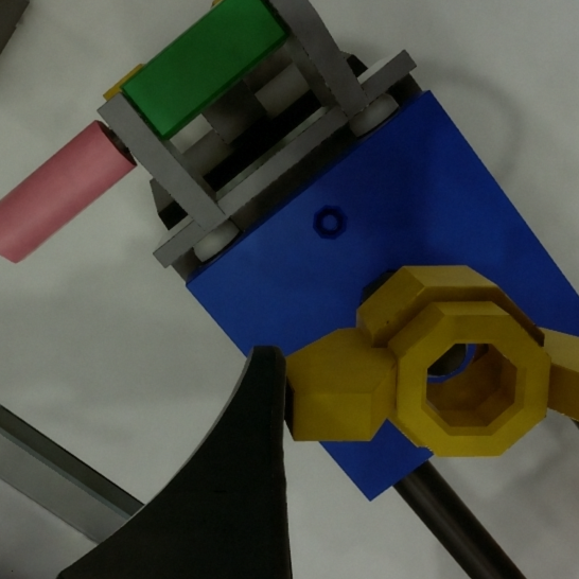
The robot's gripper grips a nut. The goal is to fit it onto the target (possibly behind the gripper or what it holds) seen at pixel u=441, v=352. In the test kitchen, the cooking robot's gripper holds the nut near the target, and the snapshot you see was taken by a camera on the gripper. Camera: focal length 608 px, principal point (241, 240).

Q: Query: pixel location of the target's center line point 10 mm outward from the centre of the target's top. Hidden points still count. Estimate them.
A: (457, 368)
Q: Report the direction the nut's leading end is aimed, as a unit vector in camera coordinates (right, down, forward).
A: [0.01, -0.19, 0.98]
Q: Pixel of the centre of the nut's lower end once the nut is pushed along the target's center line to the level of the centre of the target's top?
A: (424, 332)
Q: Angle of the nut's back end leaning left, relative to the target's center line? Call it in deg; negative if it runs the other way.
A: +2
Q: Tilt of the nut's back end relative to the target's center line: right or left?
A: Left
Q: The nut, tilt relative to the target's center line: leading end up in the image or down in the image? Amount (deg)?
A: Up, 1°
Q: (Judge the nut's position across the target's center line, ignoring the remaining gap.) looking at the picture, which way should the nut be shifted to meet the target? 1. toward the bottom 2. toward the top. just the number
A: 1
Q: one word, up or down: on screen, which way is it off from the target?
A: up
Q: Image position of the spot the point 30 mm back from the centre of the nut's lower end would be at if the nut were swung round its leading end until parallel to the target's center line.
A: (485, 393)
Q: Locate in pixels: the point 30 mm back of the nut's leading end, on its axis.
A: (479, 395)
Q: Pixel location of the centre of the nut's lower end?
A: (429, 337)
